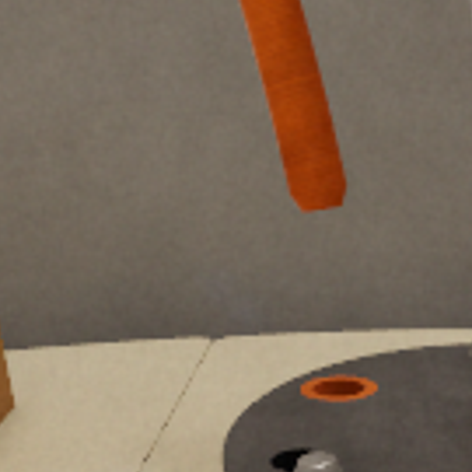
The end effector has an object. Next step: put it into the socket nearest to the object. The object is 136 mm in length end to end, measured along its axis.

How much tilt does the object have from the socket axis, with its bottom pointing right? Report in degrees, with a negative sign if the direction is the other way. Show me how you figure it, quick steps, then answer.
Bottom at (322,208)
30 mm back along its center line: (288,66)
If it were straight, that would be at (304,63)
The difference has a component of 16.4 px left
At about 5.0 px/mm, that's 16.4 / 5.0 = 3.3 mm
Its upper end leans asin(3.3 / 30) = 6° that way, so its bottom points right
=> 6
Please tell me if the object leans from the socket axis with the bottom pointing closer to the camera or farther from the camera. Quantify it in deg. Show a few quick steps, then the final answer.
If it were straight, the object would be seen about 85° from end-on
It's seen about 87° from end-on
Its upper end leans 87 - 85 = 2° farther from the camera, so its bottom points closer to the camera
=> closer, 2°
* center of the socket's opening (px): (338,388)
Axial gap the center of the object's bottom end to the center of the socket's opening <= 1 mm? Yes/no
no
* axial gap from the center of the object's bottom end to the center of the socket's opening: 41.8 mm
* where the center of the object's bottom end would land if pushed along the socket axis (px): (336,401)
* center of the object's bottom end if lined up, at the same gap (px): (325,204)
